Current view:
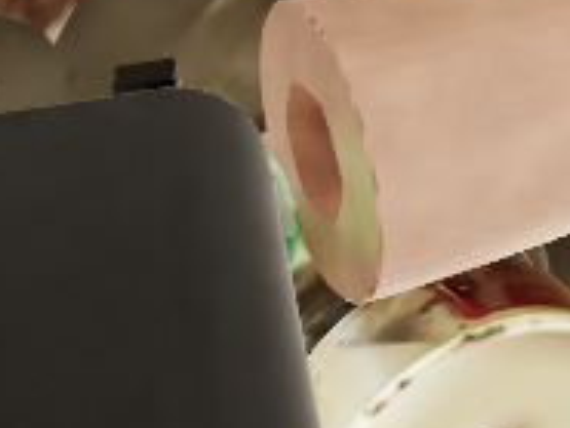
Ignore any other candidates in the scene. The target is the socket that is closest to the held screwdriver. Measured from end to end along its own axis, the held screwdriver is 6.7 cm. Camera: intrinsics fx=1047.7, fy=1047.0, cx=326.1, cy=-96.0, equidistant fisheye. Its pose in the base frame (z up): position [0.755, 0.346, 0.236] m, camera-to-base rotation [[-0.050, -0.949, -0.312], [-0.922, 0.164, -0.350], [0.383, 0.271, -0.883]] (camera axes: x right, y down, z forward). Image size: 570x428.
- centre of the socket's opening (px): (312, 153)
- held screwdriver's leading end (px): (289, 201)
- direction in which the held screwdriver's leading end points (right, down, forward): [0.93, -0.23, 0.29]
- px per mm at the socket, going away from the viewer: 1.5
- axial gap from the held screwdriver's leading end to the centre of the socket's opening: 6.4 mm
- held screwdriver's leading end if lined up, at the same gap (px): (282, 161)
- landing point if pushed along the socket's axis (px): (319, 194)
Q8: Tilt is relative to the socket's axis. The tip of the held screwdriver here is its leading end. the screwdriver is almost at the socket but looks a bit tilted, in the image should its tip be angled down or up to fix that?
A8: its tip should be angled down.
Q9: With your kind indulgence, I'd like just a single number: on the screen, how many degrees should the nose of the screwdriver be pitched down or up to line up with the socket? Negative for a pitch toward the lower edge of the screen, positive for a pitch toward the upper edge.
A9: -2.8°
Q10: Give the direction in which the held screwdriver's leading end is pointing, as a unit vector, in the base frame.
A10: [0.08, -1.00, 0.03]
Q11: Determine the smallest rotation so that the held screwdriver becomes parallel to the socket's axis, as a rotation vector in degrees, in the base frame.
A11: [2, 0, -5]
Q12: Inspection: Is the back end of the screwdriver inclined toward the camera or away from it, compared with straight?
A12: The back end is inclined 4.3° away from the camera.
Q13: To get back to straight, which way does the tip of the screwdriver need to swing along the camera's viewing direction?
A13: Away from the camera
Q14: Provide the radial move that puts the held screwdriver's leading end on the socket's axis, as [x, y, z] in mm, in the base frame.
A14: [8.2, 0.0, -2.4]
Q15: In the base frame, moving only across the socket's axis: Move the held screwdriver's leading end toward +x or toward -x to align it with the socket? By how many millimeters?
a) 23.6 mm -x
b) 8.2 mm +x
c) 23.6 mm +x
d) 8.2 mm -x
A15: b
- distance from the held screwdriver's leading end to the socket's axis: 8.6 mm
